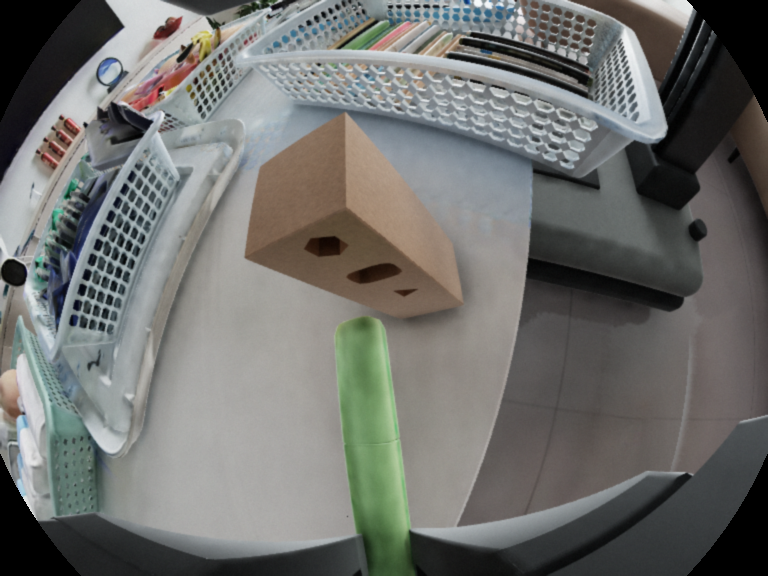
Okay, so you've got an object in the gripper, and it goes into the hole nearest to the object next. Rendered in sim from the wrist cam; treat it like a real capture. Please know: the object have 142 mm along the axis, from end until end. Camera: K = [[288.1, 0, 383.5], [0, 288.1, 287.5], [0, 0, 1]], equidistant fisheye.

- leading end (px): (358, 320)
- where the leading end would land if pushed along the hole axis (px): (355, 275)
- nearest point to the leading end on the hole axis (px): (377, 319)
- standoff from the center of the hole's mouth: 15.5 mm
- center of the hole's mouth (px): (373, 274)
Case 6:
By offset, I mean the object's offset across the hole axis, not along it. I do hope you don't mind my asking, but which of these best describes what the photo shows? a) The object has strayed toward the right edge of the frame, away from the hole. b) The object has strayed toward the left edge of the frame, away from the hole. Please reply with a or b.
b
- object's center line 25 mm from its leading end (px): (366, 400)
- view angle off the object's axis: 74°
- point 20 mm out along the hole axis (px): (378, 333)
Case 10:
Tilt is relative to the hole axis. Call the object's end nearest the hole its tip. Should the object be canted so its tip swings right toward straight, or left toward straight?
Right
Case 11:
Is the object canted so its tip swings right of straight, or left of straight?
Left
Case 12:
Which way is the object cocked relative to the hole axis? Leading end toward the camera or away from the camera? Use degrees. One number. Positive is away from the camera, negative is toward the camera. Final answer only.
+3
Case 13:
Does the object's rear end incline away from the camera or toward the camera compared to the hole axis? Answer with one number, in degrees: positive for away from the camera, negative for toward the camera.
-3
